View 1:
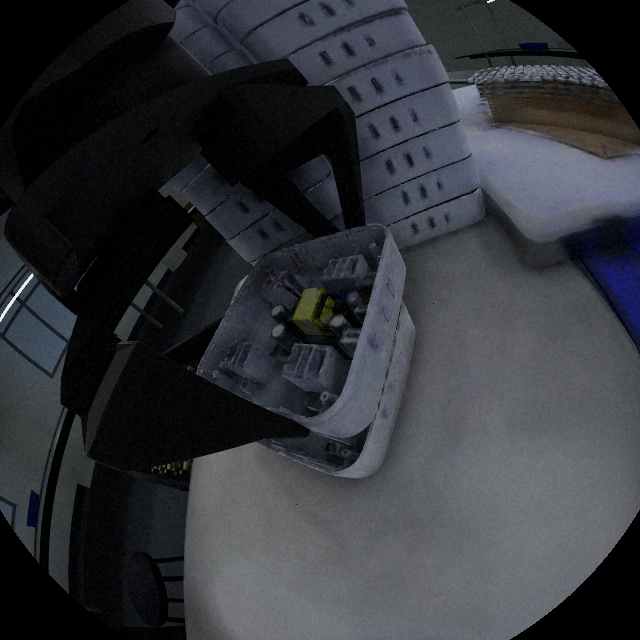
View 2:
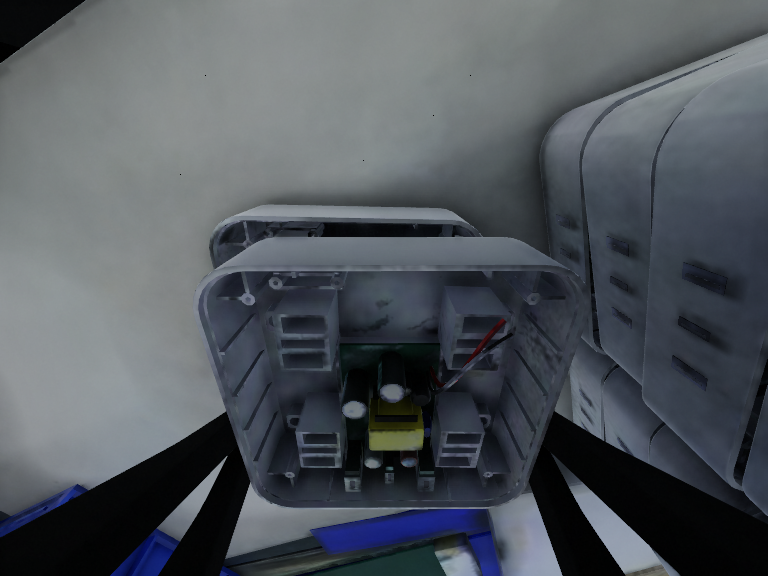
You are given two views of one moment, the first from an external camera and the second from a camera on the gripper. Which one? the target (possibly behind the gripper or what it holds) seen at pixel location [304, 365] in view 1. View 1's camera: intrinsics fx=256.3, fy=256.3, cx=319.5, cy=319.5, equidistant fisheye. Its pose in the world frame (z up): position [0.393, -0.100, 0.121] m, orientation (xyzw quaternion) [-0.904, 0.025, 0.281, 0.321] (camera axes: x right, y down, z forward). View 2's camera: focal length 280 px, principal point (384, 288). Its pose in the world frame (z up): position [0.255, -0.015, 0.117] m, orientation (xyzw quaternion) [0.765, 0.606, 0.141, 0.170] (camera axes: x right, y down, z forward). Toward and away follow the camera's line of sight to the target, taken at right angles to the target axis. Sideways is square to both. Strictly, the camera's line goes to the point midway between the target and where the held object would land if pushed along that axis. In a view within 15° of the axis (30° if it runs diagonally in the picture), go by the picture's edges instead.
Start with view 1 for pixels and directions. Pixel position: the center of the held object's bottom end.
(309, 333)

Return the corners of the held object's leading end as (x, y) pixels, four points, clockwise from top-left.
(281, 278), (409, 255), (367, 445), (222, 400)

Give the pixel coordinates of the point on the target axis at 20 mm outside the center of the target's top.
(280, 346)

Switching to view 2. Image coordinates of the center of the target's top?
(352, 339)

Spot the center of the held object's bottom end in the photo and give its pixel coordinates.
(388, 361)

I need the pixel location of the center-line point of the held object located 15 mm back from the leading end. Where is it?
(389, 393)

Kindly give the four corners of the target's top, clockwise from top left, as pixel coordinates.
(197, 213), (495, 219), (456, 425), (252, 423)

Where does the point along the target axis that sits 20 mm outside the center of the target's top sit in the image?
(346, 376)

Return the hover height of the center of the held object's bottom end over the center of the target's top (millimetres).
9.0

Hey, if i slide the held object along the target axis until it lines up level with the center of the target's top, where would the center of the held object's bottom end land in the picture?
(388, 346)

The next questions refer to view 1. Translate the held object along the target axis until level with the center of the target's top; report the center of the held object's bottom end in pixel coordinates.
(318, 342)

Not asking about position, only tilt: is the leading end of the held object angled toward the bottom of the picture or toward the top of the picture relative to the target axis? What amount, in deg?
0°

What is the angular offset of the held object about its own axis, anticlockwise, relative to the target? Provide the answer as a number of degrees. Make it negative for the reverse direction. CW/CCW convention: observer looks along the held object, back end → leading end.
1

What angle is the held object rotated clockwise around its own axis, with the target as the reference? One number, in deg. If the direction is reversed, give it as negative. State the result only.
-1
